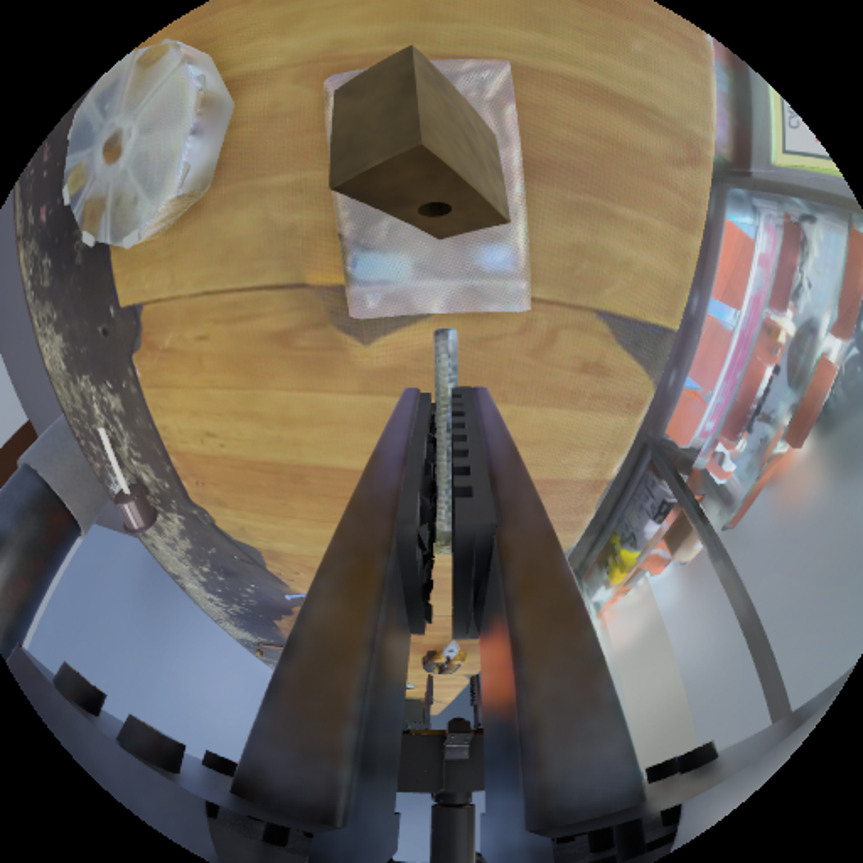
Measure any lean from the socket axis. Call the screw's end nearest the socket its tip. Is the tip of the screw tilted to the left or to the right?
The tip is tilted to the right.

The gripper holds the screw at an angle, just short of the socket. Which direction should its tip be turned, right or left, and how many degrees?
Left, 3 degrees

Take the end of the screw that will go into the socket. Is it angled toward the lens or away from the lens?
Away from the lens

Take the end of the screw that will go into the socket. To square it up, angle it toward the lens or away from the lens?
Toward the lens

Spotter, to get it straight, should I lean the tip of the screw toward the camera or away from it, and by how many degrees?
Toward the camera, 2°
